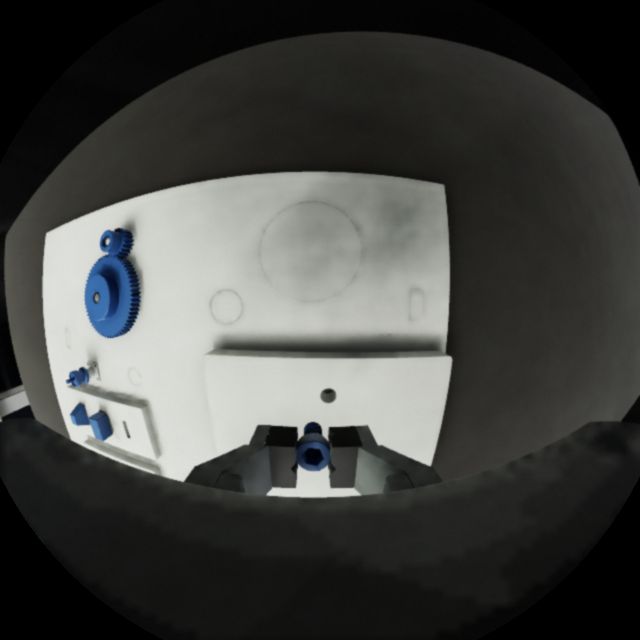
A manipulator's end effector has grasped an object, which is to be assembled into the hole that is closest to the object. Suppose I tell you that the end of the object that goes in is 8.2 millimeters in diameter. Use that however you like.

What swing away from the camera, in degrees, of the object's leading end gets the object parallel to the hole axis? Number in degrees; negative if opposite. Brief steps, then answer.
If it were straight, the object would be seen about 32° from end-on
It's seen about 20° from end-on
Its back end leans 32 - 20 = 12° towards the camera, so its leading end points away from the camera
Answer: -12

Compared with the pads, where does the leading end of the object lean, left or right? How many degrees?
right, 1 degree

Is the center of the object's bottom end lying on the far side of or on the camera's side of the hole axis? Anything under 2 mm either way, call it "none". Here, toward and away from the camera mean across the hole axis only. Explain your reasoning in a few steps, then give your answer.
Leading end at [312, 429], hole at [328, 395]
Gap along the axis ≈ 31.7 mm
Pushed straight in, it lands at [314, 400]
Its miss has a component of 4.8 px away from the camera
Scale that way ≈ 1.56 px/mm
Offset = 4.8 / 1.56 = 3.1 mm
Answer: far side

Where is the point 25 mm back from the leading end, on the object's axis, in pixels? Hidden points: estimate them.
[312, 453]

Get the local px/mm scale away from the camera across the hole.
1.6

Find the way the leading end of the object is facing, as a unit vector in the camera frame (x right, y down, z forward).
[-0.02, 0.09, 1.00]

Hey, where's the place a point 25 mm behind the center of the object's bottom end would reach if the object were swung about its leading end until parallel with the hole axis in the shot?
[311, 464]

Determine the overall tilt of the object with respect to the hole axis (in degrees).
12 degrees
